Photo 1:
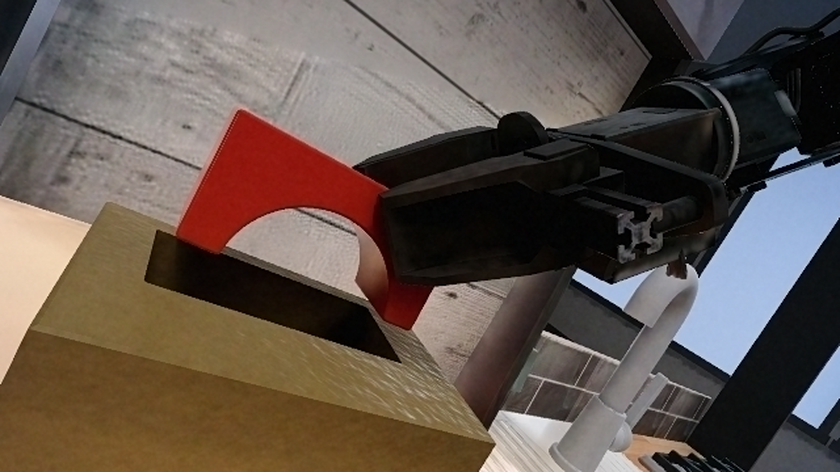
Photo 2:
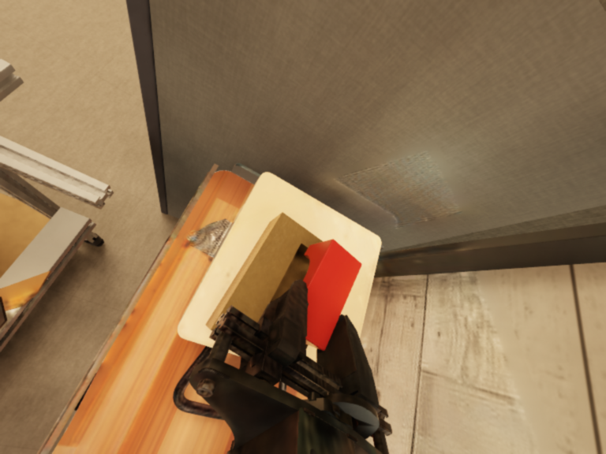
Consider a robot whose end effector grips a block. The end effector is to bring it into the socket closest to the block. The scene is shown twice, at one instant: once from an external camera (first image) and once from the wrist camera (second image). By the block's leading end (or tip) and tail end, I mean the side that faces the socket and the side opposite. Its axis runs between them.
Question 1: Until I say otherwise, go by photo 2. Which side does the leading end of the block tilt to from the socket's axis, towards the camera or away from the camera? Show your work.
Leading end at (304,290)
30 mm back along its center line: (329,291)
If it were straight, that would be at (327,289)
The difference has a component of 1.9 px away from the camera
At about 1.39 px/mm, that's 1.9 / 1.39 = 1.4 mm
Its tail end leans asin(1.4 / 30) = 3° that way, so its leading end points towards the camera
=> Towards
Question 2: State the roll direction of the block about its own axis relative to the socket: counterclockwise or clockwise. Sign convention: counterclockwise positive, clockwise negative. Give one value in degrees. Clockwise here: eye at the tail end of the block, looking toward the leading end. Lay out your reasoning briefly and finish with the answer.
Across its leading end, its midline runs from (282,331) to (322,256)
Matched to the socket, that would run from (284,332) to (321,254)
So it's rolled about 3° clockwise
=> -3
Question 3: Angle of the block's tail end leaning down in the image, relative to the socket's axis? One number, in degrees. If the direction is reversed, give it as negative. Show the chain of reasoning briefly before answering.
Leading end at (304,290)
30 mm back along its center line: (329,291)
If it were straight, that would be at (327,289)
The difference has a component of 2.1 px down in the image
At about 1.71 px/mm, that's 2.1 / 1.71 = 1.2 mm
Its tail end leans asin(1.2 / 30) = 2° that way, so its leading end points up in the image
=> +2
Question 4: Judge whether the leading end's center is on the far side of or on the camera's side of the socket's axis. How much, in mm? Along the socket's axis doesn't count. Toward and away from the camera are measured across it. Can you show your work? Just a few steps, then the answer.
Photo 2: leading end at (304,290), socket at (299,290)
Photo 1: leading end at (296,271), socket at (281,297)
Let g be the gap along the axis, d the offset away from photo 2's camera, and s the offset downward in photo 2
s ≈ 0.0 mm
In photo 2 it looks 3.4 mm out along the axis: 0.44 g + 0.9 d = 3.4
In photo 1 it looks 7.6 mm out along the axis: 0.94 g + 0.22 d + 0.26 s = 7.6
Solving: g = 8.1 mm, d = -0.2 mm
=> Camera's side, 0.2 mm
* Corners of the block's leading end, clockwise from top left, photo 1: (181,208), (378,292), (410,333), (172,238)
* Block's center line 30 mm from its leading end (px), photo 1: (352,168)
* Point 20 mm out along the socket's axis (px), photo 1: (317,231)
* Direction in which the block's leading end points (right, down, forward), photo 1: [-0.48, 0.87, 0.05]
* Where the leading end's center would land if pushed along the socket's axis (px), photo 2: (299,290)
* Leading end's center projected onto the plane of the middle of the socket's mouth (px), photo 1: (282,298)
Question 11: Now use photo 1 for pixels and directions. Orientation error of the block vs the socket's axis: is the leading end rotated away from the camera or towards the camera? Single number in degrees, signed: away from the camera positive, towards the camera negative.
-4
